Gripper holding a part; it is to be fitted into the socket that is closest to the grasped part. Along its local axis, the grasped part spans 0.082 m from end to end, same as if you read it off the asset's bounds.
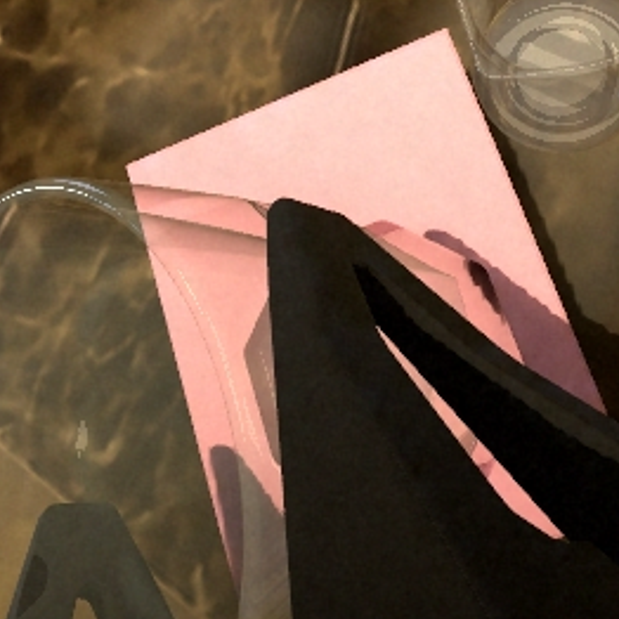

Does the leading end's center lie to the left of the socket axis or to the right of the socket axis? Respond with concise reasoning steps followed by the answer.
Leading end at (366, 371), socket at (377, 366)
Gap along the axis ≈ 27.3 mm
Pushed straight in, it lands at (390, 358)
Its miss has a component of 13.2 px to the right
Scale that way ≈ 3.82 px/mm
Offset = 13.2 / 3.82 = 3.5 mm
So: Right
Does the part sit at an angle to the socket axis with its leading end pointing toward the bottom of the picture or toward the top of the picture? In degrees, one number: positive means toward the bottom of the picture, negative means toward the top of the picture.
-3
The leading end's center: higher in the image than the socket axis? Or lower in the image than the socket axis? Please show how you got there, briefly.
Leading end at (366, 371), socket at (377, 366)
Gap along the axis ≈ 27.3 mm
Pushed straight in, it lands at (390, 358)
Its miss has a component of 8.4 px toward the top of the picture
Scale that way ≈ 4.06 px/mm
Offset = 8.4 / 4.06 = 2.1 mm
So: Higher
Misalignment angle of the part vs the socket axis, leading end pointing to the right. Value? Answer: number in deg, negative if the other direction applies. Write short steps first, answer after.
Leading end at (366, 371)
50 mm back along its center line: (203, 419)
If it were straight, that would be at (292, 409)
The difference has a component of 95.4 px to the left
At about 5.7 px/mm, that's 95.4 / 5.7 = 16.7 mm
Its rear end leans asin(16.7 / 50) = 20° that way, so its leading end points to the right
So: 20
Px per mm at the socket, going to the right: 3.8
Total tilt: 20 degrees
